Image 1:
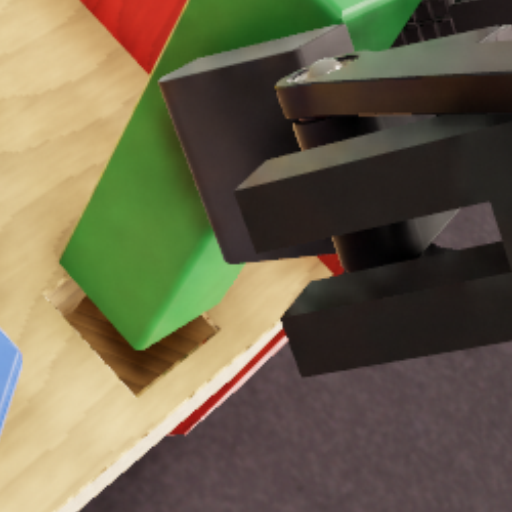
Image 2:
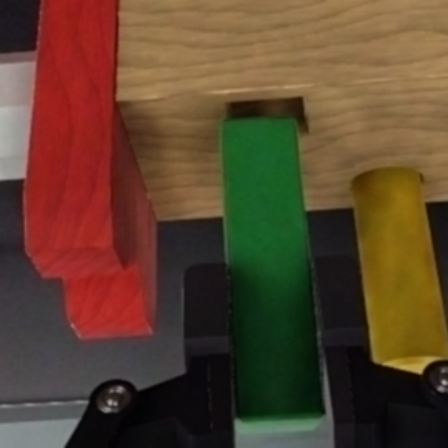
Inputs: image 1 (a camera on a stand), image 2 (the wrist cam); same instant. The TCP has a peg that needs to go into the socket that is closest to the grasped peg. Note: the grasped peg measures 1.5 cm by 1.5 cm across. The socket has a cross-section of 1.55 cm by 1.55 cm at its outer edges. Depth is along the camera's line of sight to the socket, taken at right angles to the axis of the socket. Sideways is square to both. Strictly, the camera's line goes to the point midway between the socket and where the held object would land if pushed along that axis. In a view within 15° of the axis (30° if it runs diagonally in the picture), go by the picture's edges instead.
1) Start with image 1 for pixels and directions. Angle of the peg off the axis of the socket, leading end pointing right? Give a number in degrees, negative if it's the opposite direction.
6
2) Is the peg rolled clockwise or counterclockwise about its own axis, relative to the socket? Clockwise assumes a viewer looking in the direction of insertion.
clockwise
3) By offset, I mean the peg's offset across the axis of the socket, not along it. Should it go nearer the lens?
Yes
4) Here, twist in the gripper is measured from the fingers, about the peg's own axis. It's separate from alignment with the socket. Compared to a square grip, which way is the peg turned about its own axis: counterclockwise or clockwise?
clockwise
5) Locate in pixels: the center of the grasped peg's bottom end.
(138, 283)
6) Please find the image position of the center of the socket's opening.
(133, 311)
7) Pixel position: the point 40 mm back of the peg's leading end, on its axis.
(275, 48)
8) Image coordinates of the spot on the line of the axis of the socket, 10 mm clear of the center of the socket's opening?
(170, 268)
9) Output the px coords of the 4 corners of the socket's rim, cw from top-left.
(45, 293), (131, 234), (217, 329), (136, 395)
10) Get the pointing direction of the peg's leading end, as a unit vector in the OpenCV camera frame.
[-0.38, 0.58, 0.72]
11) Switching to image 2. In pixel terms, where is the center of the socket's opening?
(267, 119)
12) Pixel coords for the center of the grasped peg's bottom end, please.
(256, 130)
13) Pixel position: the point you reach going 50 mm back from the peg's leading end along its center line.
(277, 401)
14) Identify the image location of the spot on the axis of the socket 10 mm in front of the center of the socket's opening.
(271, 165)
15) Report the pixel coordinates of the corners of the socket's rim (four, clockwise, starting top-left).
(226, 102), (305, 96), (307, 134), (232, 139)
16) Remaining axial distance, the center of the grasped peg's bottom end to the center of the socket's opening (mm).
1 mm
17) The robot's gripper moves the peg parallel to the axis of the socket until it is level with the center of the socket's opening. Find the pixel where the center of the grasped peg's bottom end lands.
(256, 125)
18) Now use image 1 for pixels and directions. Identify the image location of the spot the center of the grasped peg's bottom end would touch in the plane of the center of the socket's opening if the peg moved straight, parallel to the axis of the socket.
(134, 288)
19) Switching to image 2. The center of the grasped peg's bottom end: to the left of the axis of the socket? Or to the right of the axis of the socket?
left
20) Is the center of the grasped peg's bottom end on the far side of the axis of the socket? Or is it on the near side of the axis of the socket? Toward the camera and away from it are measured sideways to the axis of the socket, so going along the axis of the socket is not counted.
far side
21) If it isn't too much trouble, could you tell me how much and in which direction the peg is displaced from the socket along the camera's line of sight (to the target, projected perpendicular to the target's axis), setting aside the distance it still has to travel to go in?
2 mm away from the camera
